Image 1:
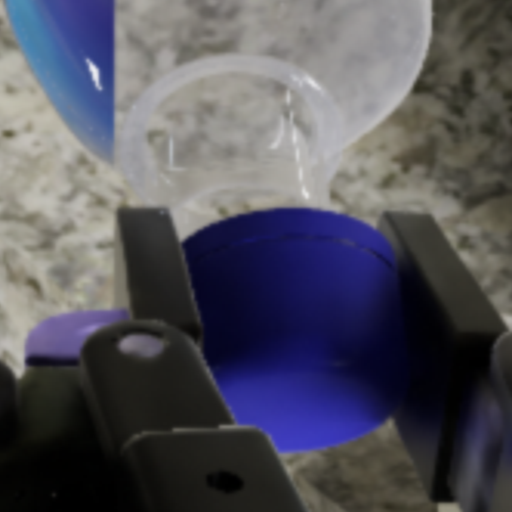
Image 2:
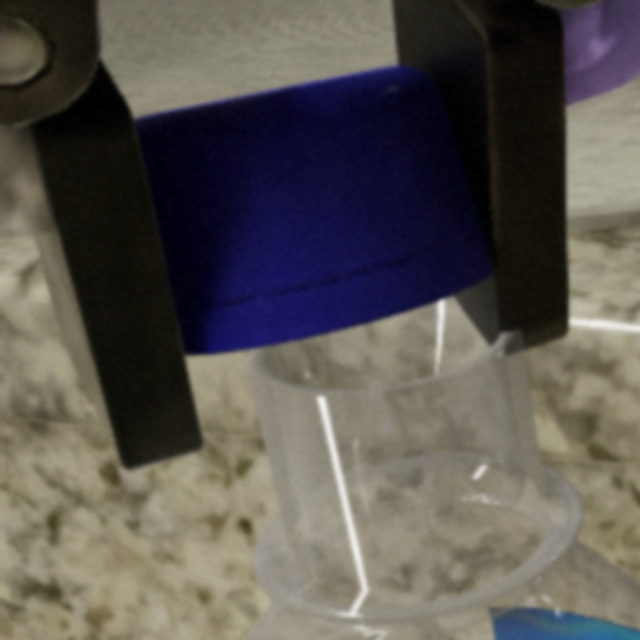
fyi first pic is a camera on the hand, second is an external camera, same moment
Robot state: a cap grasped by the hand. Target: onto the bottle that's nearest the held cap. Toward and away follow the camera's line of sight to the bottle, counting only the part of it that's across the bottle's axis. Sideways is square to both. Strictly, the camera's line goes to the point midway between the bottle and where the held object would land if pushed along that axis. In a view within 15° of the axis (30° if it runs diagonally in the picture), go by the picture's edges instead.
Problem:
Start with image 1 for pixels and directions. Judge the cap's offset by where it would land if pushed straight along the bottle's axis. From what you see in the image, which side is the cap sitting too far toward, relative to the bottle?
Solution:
The right

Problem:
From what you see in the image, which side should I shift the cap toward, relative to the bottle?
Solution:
The left

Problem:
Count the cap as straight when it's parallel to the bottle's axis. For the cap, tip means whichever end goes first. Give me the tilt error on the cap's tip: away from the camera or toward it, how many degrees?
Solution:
Toward the camera, 13°
